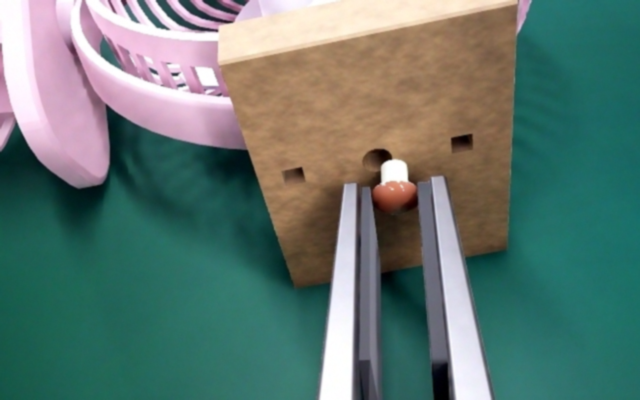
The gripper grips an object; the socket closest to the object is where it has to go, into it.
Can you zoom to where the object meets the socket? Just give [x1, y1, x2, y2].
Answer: [340, 130, 440, 230]
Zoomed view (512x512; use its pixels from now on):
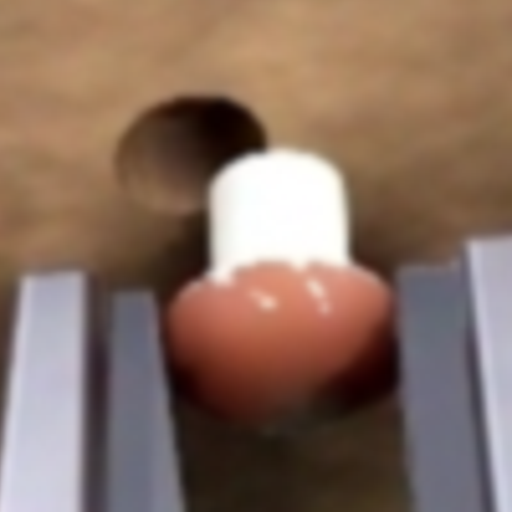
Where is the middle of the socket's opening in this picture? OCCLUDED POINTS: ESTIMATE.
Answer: [190, 155]
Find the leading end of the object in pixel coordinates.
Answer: [277, 194]
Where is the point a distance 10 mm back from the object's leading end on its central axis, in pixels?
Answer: [285, 354]
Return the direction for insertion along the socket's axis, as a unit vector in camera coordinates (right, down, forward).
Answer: [-0.09, -0.70, 0.71]
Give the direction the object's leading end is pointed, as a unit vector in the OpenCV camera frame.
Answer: [0.03, -0.80, 0.59]
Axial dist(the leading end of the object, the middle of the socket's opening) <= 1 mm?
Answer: Yes
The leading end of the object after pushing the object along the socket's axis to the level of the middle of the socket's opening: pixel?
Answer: [274, 183]
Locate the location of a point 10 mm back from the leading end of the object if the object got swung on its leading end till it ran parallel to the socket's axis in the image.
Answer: [313, 332]
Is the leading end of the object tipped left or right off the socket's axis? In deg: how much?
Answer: 9 deg right
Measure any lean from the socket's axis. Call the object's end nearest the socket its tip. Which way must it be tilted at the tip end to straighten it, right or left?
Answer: left
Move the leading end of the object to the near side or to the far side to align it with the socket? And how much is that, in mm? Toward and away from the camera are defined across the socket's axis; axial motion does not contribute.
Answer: 3 mm to the near side
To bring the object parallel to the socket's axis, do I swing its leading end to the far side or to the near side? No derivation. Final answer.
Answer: Far side
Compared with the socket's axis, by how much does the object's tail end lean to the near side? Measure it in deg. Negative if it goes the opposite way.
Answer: -7
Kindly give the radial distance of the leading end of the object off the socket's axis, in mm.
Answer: 5
